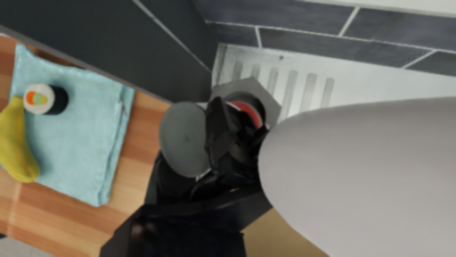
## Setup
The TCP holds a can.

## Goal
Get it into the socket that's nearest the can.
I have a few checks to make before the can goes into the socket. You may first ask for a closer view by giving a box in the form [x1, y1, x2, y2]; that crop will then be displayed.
[170, 60, 310, 200]
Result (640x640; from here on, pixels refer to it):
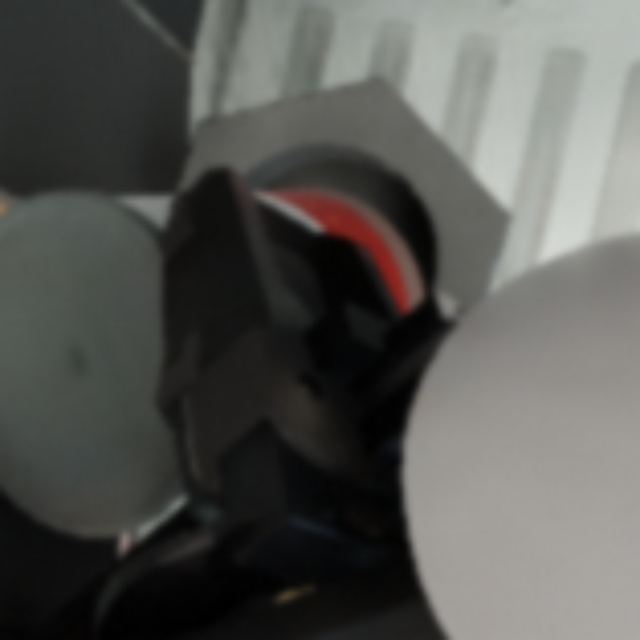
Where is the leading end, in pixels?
x=317, y=310
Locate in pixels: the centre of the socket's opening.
x=319, y=259
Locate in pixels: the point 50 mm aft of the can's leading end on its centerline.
x=128, y=353
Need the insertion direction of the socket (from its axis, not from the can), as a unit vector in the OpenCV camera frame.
[0.21, 0.02, 0.98]
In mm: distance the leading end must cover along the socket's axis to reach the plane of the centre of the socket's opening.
Hard to tell when looking along the axis: roughly 11 to 32 mm. A side view would settle it.
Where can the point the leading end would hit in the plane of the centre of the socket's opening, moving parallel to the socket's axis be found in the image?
x=329, y=312
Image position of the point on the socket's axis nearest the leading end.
x=307, y=253
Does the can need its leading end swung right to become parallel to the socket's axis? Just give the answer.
No
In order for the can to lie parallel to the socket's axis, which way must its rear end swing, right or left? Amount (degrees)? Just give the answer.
Right, 21°
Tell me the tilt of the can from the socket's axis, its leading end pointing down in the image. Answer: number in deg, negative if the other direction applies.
-8
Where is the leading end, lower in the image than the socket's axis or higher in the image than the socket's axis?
Lower
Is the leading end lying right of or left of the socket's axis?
Right
